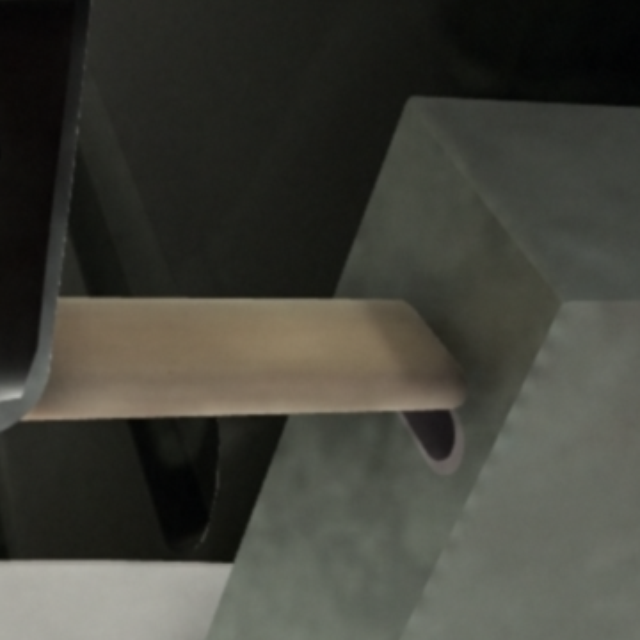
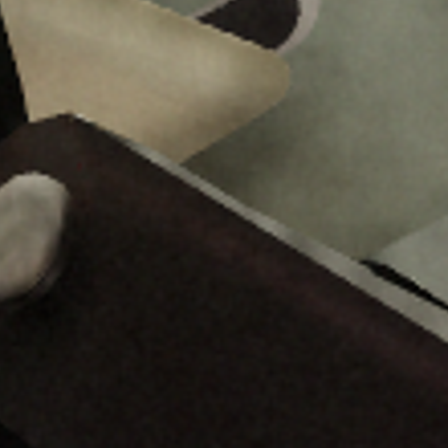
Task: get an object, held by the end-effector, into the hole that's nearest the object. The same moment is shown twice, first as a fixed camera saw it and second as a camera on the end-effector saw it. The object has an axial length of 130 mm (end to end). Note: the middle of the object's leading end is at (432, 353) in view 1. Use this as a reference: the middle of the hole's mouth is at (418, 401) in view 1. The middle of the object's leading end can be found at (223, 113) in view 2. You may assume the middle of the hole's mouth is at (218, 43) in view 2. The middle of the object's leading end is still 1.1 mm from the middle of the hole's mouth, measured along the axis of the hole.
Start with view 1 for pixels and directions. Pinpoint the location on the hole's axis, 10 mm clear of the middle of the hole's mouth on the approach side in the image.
(329, 404)

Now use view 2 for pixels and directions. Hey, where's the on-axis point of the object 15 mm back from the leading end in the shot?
(99, 68)

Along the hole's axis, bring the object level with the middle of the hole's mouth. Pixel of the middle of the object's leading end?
(231, 118)

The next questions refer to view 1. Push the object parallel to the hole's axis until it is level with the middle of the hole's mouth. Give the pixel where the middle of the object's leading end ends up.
(442, 353)

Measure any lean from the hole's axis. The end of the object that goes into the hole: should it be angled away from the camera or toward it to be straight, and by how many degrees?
Toward the camera, 8°

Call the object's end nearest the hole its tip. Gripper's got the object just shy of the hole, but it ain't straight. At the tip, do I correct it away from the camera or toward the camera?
Toward

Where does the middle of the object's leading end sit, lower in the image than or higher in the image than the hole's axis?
Higher

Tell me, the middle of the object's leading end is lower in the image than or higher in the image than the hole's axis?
Higher

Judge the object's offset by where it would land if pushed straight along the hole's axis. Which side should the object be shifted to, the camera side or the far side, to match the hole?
The far side, 4.6 mm.

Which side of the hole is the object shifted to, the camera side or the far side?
The camera side, 4.6 mm.

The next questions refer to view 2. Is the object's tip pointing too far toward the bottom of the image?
No

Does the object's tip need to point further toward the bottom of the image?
Yes
